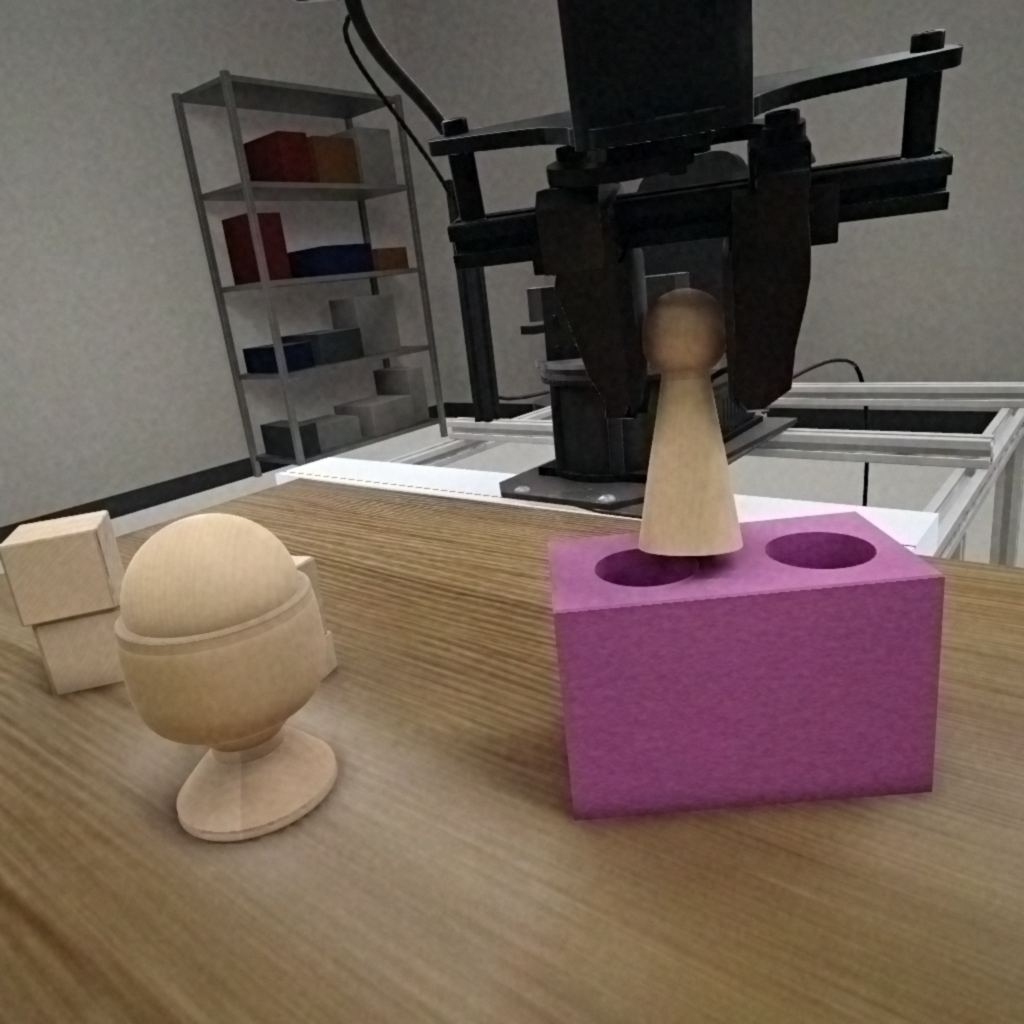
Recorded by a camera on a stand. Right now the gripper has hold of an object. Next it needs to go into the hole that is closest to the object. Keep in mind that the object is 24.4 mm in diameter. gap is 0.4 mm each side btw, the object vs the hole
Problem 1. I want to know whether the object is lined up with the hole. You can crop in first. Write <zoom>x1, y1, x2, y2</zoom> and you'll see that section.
<zoom>490, 190, 910, 610</zoom>
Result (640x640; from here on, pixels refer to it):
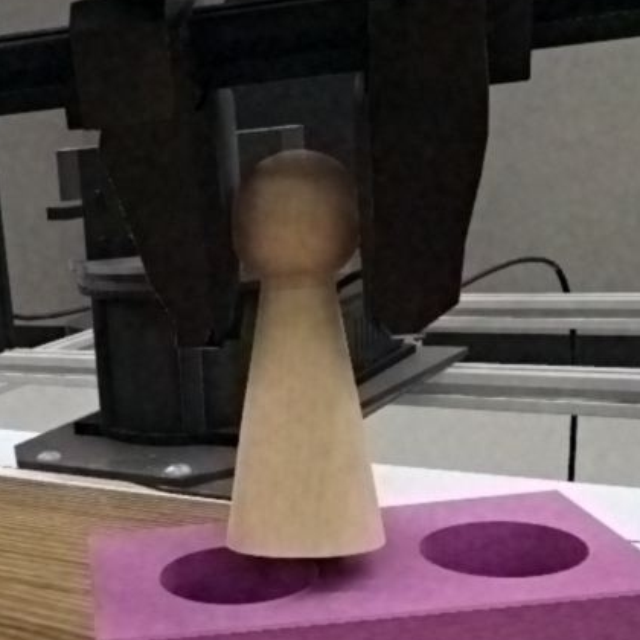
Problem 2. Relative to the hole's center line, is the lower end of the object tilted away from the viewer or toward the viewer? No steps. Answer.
toward
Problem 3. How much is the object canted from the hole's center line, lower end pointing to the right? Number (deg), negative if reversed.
-1
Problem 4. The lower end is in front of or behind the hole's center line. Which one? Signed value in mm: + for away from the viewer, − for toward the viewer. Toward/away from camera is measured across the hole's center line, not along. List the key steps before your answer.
Lower end at (304, 544), hole at (237, 573)
Gap along the axis ≈ 4.7 mm
Pushed straight in, it lands at (305, 571)
Its miss has a component of 1.2 px toward the viewer
Scale that way ≈ 2.34 px/mm
Offset = 1.2 / 2.34 = 0.5 mm
Final answer: -0.5
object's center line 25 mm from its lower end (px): (300, 384)
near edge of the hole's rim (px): (237, 604)
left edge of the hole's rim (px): (159, 576)
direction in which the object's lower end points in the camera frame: [0.05, 0.99, 0.12]
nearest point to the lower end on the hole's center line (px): (236, 545)
